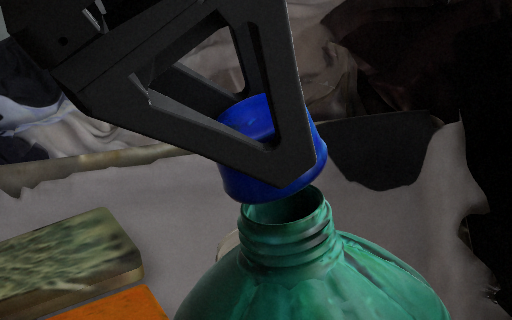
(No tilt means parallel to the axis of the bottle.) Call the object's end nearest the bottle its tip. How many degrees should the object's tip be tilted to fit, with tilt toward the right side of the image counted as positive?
-12°
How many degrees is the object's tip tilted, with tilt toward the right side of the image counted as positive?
12°
